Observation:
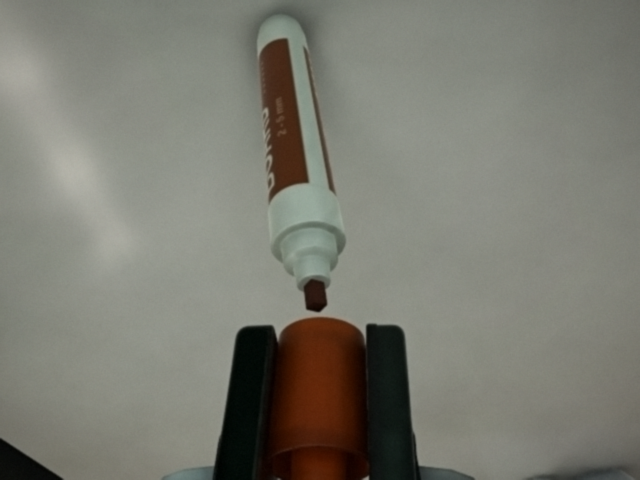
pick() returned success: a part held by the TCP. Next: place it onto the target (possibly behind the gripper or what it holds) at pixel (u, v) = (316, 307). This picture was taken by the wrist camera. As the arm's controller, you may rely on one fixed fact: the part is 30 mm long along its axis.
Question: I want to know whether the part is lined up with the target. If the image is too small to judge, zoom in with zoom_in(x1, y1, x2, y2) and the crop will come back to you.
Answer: zoom_in(170, 220, 430, 480)
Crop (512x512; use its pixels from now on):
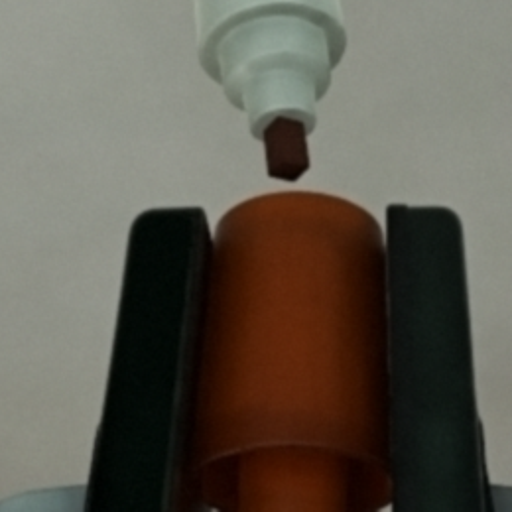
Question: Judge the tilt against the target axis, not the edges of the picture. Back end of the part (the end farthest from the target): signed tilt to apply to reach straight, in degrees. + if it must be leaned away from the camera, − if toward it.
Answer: 4°
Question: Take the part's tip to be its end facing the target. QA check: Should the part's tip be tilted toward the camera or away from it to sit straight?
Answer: The tip should be tilted 4° toward the camera.
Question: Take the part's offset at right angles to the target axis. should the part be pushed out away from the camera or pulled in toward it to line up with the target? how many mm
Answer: pulled in toward the camera, 2.0 mm
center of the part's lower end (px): (298, 238)
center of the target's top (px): (289, 172)
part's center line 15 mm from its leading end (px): (295, 372)
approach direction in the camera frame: [-0.12, -0.77, 0.63]
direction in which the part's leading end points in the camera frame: [0.02, -0.73, 0.68]
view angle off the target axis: 58°
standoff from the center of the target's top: 7.0 mm
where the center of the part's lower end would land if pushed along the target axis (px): (291, 181)
